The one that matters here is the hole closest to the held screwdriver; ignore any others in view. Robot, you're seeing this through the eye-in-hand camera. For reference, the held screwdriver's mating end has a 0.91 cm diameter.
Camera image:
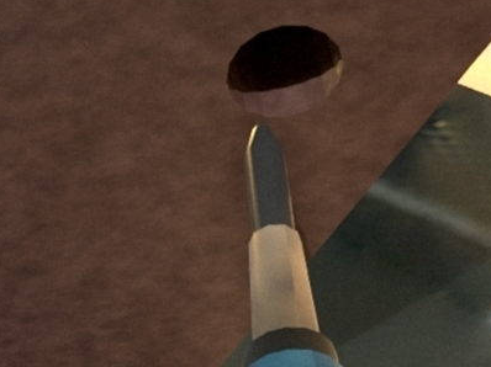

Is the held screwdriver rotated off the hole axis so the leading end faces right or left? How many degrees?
right, 3°

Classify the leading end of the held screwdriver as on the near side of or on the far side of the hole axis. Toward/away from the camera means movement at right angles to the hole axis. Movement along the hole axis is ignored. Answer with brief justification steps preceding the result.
Leading end at (261, 130), hole at (284, 72)
Gap along the axis ≈ 5.8 mm
Pushed straight in, it lands at (253, 90)
Its miss has a component of 9.5 px to the far side
Scale that way ≈ 7.62 px/mm
Offset = 9.5 / 7.62 = 1.2 mm
Final answer: far side

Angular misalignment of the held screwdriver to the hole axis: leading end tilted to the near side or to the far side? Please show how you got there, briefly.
If it were straight, the held screwdriver would be seen about 44° from end-on
It's seen about 39° from end-on
Its back end leans 44 - 39 = 5° to the near side, so its leading end points to the far side
Final answer: far side

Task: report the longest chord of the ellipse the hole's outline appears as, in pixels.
118 px

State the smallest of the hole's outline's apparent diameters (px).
89 px

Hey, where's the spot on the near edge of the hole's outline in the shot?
(275, 26)

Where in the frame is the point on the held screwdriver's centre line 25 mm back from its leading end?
(283, 315)

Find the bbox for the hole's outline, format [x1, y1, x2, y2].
[227, 25, 341, 116]

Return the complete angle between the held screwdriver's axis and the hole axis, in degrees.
6°
